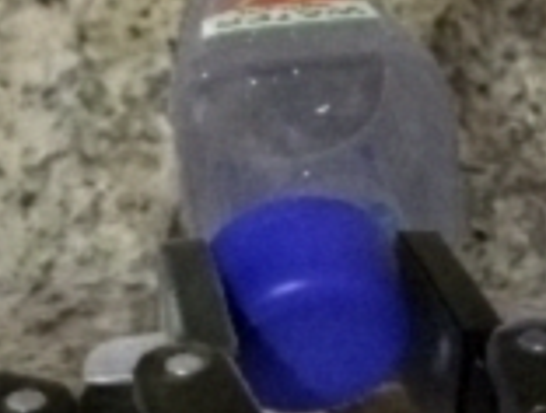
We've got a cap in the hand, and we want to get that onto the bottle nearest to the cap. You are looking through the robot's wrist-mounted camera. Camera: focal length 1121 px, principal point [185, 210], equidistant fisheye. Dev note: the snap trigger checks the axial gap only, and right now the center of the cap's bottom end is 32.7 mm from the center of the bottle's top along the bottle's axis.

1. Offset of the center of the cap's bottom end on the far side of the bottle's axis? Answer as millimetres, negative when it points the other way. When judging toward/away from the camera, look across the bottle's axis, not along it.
-16.2
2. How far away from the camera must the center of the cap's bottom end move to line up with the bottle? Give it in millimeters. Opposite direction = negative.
+16.2
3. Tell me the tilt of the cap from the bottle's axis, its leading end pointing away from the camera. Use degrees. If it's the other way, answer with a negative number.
-21
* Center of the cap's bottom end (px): [295, 270]
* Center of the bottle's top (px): [351, 261]
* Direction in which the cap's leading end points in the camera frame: [-0.08, -0.66, 0.75]
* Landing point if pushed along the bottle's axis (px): [280, 196]
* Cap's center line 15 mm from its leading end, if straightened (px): [303, 312]
